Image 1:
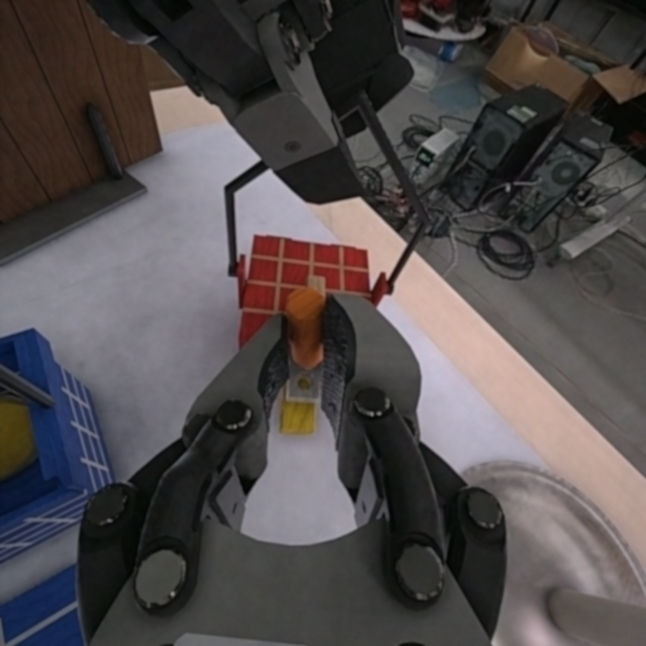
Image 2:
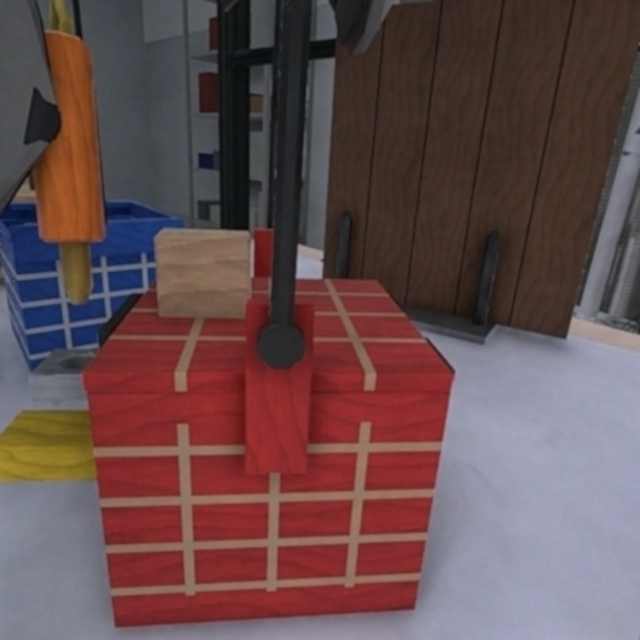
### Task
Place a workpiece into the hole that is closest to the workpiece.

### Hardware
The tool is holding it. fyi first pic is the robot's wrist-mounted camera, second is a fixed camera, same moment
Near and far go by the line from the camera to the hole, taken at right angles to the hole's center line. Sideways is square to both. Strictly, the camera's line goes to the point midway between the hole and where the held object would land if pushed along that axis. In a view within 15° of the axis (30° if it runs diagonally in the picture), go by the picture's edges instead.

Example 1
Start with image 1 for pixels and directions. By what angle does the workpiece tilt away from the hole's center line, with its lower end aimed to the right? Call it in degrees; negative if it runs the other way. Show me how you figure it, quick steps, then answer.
Lower end at [308, 366]
50 mm back along its center line: [306, 315]
If it were straight, that would be at [328, 312]
The difference has a component of 19.6 px to the left
At about 2.8 px/mm, that's 19.6 / 2.8 = 7.0 mm
Its top leans asin(7.0 / 50) = 8° that way, so its lower end points to the right
Answer: 8
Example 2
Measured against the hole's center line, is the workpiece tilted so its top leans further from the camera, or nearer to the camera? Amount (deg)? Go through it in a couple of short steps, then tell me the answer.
Lower end at [308, 366]
50 mm back along its center line: [306, 315]
If it were straight, that would be at [328, 312]
The difference has a component of 9.5 px nearer to the camera
At about 2.35 px/mm, that's 9.5 / 2.35 = 4.0 mm
Its top leans asin(4.0 / 50) = 5° that way, so its lower end points further from the camera
Answer: 5 degrees nearer
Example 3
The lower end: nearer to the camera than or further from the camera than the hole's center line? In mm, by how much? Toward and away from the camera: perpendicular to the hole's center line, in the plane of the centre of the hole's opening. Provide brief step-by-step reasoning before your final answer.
Image 1: lower end at [308, 366], hole at [304, 381]
Image 2: lower end at [79, 303], hole at [79, 361]
Let g be the gap along the axis, d the offset away from image 1's camera, and s the offset to the right in image 1
s ≈ -0.8 mm
In image 1 it looks 7.1 mm out along the axis: 0.37 g + 0.93 d + 0.01 s = 7.1
In image 2 it looks 14.0 mm out along the axis: 0.92 g - 0.25 d - 0.31 s = 14.0
Solving: g = 15.4 mm, d = 1.5 mm
Answer: 1.5 mm further
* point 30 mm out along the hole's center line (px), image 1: [313, 357]
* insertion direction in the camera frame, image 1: [-0.18, 0.50, 0.85]
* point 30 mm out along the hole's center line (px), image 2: [64, 244]
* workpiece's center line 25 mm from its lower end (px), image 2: [70, 198]
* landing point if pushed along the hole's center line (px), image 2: [86, 360]
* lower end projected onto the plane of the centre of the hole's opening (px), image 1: [303, 378]
